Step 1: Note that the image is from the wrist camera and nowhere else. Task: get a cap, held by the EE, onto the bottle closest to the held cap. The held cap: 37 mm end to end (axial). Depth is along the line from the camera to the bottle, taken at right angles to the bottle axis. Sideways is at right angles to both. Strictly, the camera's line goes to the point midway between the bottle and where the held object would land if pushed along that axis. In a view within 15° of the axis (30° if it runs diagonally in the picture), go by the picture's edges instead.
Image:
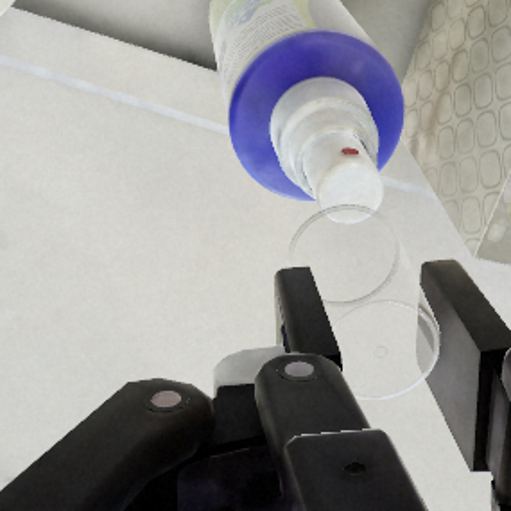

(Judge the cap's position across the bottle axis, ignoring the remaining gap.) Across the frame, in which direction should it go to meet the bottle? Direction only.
right

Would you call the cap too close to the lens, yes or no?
Yes
